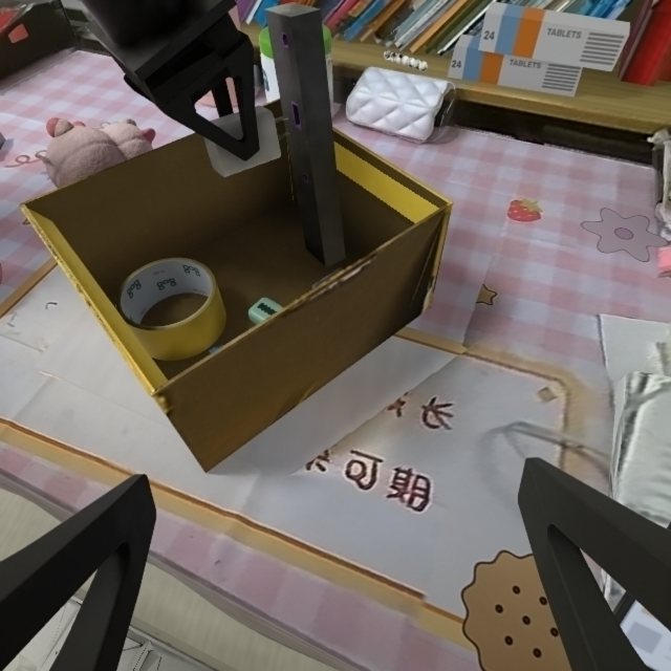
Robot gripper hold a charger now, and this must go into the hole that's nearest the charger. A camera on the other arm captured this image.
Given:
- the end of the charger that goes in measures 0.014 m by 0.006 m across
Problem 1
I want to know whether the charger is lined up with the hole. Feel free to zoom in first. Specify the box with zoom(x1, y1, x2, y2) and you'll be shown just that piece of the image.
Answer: zoom(210, 60, 320, 170)
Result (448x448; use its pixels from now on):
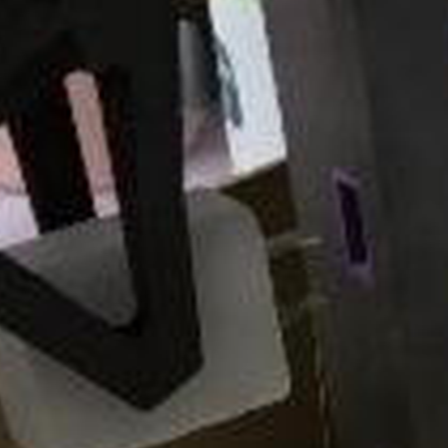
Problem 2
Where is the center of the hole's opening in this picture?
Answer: (354, 229)
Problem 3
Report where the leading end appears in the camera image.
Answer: (319, 267)
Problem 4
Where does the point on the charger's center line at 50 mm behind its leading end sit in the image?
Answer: (81, 347)
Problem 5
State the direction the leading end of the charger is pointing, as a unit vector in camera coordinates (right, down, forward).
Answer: [0.84, -0.44, 0.33]
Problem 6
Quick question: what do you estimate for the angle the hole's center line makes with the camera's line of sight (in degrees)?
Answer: 66.1 degrees
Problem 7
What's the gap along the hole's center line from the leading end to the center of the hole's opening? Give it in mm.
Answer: 5.0 mm
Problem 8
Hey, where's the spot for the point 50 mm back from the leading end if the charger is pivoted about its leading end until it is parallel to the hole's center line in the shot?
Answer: (81, 349)
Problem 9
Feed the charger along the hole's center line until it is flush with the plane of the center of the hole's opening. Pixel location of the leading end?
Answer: (342, 259)
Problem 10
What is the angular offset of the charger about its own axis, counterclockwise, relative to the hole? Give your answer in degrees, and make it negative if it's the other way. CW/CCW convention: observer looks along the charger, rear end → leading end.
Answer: +2.6
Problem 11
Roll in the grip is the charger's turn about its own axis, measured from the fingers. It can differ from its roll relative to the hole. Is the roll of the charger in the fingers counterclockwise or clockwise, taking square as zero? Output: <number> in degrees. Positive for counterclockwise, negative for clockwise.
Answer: +6.1
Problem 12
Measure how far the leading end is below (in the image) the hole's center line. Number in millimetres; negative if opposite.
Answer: +4.2
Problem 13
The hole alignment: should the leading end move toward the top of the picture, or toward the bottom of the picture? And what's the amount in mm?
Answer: up, 4.2 mm
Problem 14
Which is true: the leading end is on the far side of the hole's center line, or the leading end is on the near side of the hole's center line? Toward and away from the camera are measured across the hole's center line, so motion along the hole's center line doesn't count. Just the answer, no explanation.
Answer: far side
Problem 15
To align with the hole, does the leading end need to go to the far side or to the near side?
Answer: near side
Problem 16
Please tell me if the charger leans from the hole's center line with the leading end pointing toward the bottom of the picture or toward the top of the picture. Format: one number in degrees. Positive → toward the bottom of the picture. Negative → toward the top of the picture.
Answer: +0.3
